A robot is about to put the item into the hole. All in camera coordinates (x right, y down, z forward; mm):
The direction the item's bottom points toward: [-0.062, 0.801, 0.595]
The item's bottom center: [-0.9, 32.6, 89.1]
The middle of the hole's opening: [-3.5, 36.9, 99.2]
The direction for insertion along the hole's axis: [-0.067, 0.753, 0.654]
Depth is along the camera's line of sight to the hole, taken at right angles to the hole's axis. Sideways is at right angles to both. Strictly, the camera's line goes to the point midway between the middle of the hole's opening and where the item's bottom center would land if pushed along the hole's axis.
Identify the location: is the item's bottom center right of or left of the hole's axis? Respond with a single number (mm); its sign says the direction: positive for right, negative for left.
2.3
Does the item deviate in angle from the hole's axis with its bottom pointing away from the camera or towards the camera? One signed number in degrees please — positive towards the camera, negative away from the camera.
4
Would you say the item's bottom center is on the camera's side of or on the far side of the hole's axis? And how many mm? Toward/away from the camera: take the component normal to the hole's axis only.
camera's side, 4.7 mm
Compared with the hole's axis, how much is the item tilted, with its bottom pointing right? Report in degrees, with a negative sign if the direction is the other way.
1
